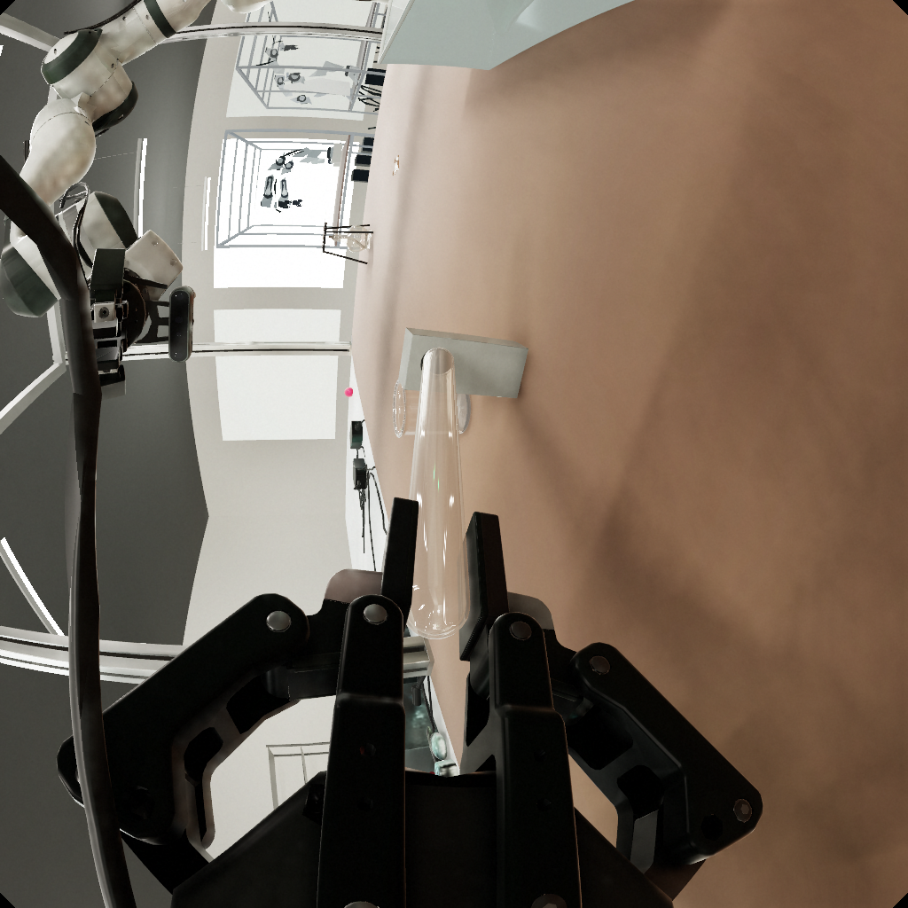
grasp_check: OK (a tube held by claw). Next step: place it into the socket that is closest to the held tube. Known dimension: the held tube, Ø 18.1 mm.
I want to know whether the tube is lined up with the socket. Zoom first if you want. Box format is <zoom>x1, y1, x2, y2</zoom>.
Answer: <zoom>370, 300, 500, 430</zoom>
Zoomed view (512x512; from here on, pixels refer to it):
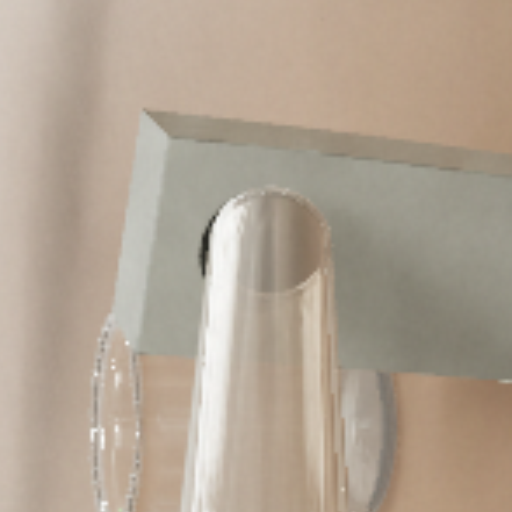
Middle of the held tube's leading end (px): [270, 243]
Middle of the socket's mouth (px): [262, 251]
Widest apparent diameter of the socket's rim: 128 px
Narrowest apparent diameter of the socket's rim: 117 px
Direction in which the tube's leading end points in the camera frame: [-0.02, -0.54, 0.84]
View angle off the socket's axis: 22°
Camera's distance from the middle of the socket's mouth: 25.8 cm
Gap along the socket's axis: 2.7 mm
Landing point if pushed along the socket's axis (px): [265, 238]
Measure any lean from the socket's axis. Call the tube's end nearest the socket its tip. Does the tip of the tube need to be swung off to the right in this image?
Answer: No.
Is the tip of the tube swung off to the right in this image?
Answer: Yes.
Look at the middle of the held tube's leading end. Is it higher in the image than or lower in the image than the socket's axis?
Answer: Higher
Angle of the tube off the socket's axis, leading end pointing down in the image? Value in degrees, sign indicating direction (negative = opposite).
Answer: -4
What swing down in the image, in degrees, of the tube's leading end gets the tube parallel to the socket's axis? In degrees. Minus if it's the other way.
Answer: 4
